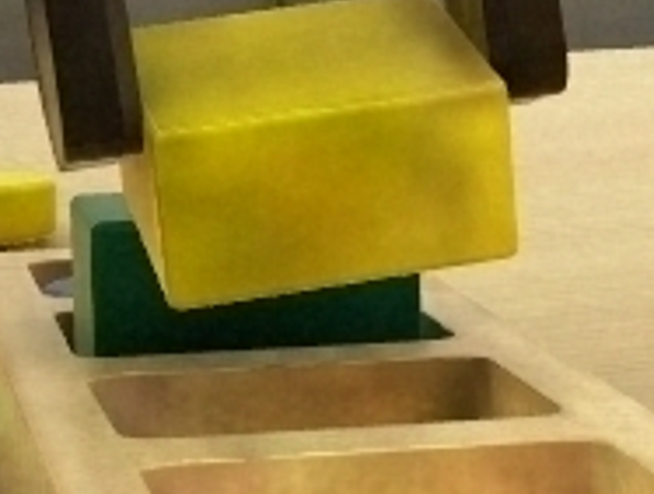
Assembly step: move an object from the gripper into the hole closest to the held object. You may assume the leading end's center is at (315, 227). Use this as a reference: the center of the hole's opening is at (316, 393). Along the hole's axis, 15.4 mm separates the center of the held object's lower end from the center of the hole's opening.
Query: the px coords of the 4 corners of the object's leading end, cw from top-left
(122, 197), (443, 149), (523, 260), (170, 316)
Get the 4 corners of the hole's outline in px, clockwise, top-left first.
(83, 375), (486, 353), (572, 414), (118, 441)
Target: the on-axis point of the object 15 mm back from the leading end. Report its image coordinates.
(300, 74)
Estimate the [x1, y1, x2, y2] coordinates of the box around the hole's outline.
[83, 353, 572, 441]
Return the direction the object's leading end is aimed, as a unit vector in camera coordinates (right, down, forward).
[0.07, 0.94, 0.33]
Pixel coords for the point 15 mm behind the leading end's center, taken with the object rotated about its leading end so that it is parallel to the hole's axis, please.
(310, 66)
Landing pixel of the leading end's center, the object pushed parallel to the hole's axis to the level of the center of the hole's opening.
(320, 393)
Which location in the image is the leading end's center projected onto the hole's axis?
(311, 228)
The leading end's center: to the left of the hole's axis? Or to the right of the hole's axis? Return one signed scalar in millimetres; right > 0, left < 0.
+0.3
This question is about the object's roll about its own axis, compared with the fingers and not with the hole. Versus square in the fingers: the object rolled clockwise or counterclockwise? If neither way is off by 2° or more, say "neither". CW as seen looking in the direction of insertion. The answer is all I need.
neither
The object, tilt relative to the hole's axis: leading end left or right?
Right
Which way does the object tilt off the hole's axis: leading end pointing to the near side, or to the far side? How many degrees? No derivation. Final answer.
Far side, 14°
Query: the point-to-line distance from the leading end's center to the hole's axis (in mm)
0.5 mm
